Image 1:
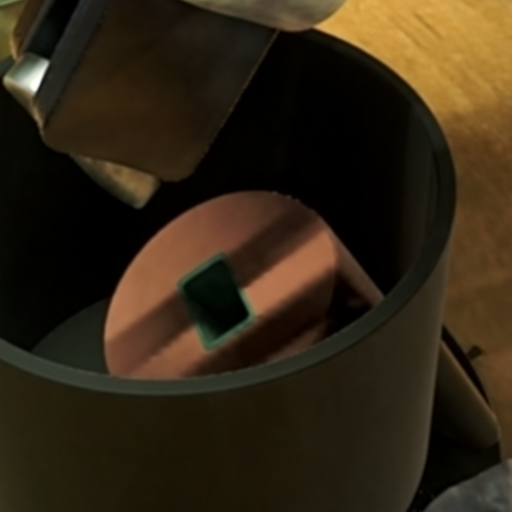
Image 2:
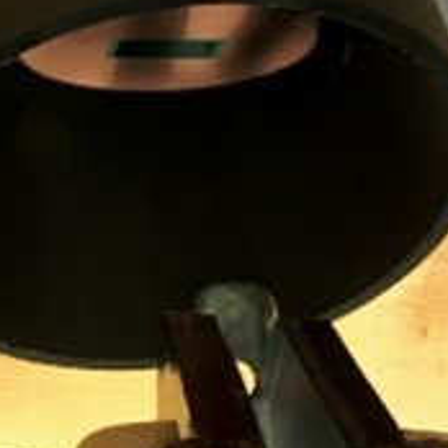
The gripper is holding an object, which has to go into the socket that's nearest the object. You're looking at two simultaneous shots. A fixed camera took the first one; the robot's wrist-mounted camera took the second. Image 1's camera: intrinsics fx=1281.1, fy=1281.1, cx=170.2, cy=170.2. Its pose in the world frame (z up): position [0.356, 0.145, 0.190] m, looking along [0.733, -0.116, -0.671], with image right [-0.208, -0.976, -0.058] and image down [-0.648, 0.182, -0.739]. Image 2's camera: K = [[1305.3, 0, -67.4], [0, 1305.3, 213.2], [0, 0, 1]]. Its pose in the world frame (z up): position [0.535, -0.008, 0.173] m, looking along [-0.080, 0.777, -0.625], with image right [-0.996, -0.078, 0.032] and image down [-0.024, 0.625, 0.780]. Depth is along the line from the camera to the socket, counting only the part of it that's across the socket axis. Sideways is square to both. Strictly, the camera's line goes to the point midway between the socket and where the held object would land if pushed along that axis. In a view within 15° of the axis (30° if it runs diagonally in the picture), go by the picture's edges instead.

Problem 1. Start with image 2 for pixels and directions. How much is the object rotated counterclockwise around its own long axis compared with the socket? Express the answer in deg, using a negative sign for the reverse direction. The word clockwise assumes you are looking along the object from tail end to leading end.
25
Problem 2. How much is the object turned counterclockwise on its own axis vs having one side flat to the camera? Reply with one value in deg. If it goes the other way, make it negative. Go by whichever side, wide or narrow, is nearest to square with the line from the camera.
13
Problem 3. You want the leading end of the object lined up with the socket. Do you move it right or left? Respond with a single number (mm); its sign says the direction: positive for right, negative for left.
-8.3
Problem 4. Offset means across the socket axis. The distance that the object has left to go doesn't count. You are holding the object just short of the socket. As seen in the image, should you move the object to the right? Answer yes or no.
No
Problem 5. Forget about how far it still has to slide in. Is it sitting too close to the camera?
Yes
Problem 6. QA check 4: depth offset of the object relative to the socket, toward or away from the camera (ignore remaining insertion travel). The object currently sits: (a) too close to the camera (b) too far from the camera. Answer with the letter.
a
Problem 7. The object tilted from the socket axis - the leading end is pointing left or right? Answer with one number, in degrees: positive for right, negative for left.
0
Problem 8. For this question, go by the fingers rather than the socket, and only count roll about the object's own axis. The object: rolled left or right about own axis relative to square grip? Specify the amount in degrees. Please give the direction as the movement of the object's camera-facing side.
Left, 24 deg
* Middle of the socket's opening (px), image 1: [215, 300]
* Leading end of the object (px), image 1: [137, 190]
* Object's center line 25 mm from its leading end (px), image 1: [30, 73]
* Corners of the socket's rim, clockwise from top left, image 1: [181, 284], [222, 256], [251, 316], [207, 345]
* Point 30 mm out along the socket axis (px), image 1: [112, 193]
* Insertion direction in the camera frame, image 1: [0.51, 0.57, 0.65]
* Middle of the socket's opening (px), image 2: [165, 49]
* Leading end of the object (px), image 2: [233, 284]
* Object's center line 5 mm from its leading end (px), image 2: [234, 321]
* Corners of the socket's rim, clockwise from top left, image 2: [119, 39], [220, 40], [208, 58], [112, 57]
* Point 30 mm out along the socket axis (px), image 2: [170, 258]
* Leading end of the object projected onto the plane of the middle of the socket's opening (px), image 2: [225, 39]
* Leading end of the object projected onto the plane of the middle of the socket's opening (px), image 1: [255, 316]
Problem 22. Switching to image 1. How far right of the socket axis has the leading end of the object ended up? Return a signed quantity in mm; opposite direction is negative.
2.8
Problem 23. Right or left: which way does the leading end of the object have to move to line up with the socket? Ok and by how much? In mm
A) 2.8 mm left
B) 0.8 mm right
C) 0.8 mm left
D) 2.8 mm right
A
